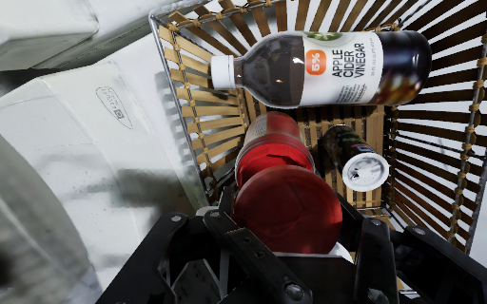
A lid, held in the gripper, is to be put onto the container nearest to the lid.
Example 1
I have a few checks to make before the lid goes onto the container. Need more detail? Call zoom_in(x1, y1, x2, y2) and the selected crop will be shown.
zoom_in(190, 130, 360, 300)
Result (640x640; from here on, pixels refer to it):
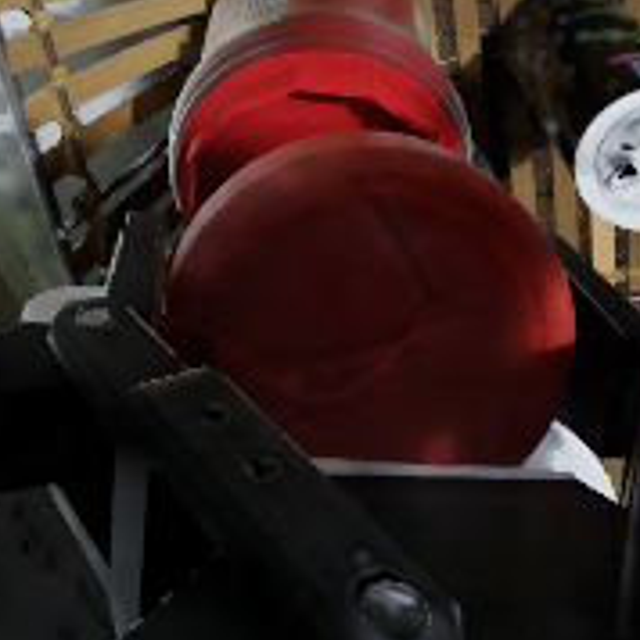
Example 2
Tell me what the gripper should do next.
Swing the lid's back end 8° left and 13° away from the camera, pivoting on its leading end. Move the lid 6.5 mm left and 1.7 mm away from the camera. Then push it straight on.
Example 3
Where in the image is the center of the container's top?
(317, 210)
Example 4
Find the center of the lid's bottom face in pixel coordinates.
(356, 315)
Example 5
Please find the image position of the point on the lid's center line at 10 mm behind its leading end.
(367, 343)
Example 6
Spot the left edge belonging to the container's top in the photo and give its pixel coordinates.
(181, 212)
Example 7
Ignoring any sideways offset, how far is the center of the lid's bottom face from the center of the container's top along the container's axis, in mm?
36.4 mm
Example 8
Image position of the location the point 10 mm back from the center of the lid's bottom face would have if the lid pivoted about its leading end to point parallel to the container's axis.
(359, 356)
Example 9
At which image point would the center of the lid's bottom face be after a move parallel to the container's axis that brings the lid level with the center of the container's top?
(348, 202)
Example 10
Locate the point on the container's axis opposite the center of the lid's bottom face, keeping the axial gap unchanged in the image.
(318, 323)
